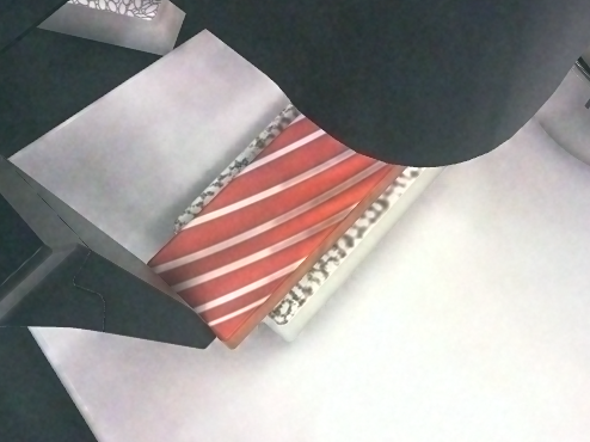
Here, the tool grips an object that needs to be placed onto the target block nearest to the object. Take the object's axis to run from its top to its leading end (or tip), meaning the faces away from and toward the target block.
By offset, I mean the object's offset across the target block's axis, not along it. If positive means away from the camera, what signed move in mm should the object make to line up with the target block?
+8.1 mm
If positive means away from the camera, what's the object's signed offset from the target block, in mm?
-8.1 mm
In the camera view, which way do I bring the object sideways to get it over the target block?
To the right
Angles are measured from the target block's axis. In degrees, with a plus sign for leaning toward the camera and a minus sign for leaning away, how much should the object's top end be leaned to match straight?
+2°
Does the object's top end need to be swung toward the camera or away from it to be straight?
The top end needs to be swung toward the camera.
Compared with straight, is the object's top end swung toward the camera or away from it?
The top end is swung away from the camera.
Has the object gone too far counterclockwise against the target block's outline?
No
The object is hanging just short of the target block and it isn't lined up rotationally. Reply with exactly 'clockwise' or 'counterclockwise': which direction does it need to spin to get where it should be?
counterclockwise
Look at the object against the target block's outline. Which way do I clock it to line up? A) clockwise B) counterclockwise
B
